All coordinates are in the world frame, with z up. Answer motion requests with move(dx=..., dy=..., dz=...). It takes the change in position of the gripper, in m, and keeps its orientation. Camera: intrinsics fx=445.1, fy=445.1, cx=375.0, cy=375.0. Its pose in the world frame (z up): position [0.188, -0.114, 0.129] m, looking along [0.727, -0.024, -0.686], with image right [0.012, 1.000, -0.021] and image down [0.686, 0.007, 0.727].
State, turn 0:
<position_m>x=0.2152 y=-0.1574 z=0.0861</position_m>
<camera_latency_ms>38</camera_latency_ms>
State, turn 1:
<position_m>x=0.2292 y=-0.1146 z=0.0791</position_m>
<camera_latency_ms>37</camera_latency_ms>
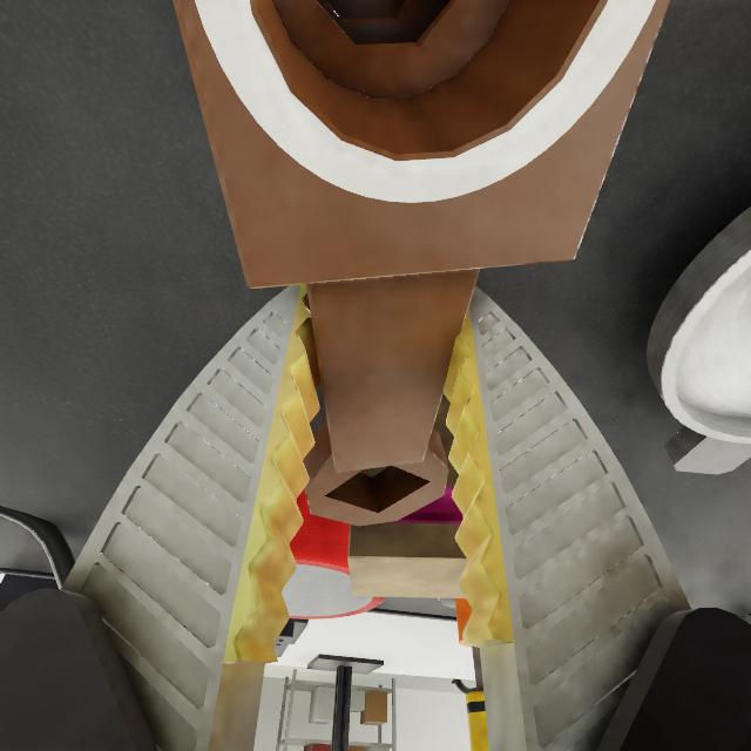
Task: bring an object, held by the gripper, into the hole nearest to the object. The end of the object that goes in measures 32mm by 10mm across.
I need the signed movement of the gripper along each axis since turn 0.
x=0.0140 y=0.0428 z=-0.0070

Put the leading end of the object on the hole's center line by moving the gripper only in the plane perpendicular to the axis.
move(dx=0.0001, dy=0.0170, dz=-0.0124)

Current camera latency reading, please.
37 ms
